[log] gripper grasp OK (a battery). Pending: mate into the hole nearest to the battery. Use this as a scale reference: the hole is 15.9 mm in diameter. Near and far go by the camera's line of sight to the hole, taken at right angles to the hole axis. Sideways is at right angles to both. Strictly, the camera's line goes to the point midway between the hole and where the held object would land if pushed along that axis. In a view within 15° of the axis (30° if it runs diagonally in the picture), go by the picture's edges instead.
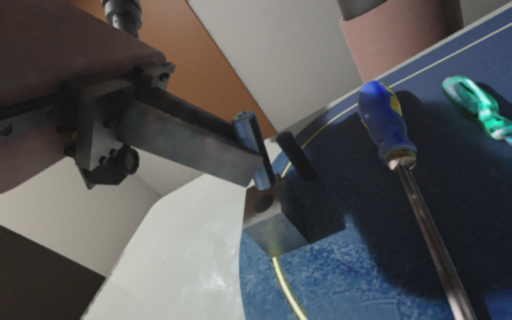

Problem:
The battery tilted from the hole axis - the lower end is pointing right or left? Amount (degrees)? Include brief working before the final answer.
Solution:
Lower end at (266, 183)
50 mm back along its center line: (241, 113)
If it were straight, that would be at (217, 125)
The difference has a component of 25.5 px right
At about 1.78 px/mm, that's 25.5 / 1.78 = 14.3 mm
Its tail end leans asin(14.3 / 50) = 17° that way, so its lower end points left
Answer: 17 degrees left
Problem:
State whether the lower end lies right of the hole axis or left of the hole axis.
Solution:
right
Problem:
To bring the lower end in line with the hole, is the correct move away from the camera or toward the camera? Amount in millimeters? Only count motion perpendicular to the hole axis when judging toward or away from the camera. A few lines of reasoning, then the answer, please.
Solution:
Lower end at (266, 183), hole at (263, 203)
Gap along the axis ≈ 8.2 mm
Pushed straight in, it lands at (272, 191)
Its miss has a component of 2.9 px away from the camera
Scale that way ≈ 0.86 px/mm
Offset = 2.9 / 0.86 = 3.4 mm
Answer: 3.4 mm toward
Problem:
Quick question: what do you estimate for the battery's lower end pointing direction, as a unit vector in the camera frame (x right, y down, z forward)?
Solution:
[0.29, 0.83, 0.47]
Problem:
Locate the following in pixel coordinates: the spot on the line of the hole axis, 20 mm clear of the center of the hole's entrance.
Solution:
(245, 183)
